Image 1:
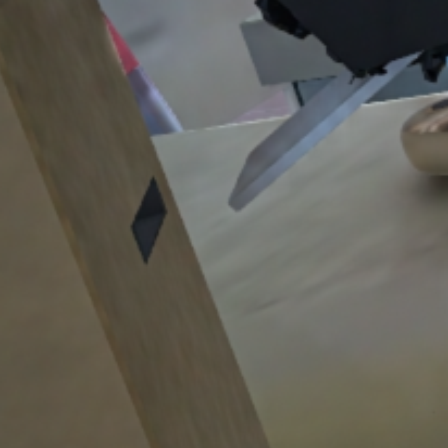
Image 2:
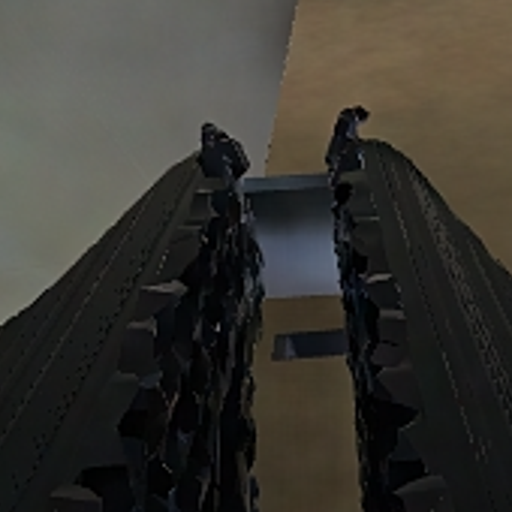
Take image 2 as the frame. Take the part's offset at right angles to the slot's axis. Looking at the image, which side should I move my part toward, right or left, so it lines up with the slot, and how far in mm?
Right, 1.5 mm
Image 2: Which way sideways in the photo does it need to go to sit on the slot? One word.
right
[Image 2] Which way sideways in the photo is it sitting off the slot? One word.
left
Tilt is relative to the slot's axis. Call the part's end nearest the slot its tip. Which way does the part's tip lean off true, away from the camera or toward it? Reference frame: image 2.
Away
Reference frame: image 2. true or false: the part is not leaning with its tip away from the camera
false
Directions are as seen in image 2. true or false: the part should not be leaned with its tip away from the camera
true
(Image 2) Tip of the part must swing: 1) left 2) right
2
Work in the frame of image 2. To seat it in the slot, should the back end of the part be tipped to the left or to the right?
left
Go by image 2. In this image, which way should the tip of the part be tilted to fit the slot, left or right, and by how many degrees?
Right, 3 degrees
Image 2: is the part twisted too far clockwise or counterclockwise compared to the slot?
counterclockwise
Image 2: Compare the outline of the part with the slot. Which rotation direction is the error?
Counterclockwise
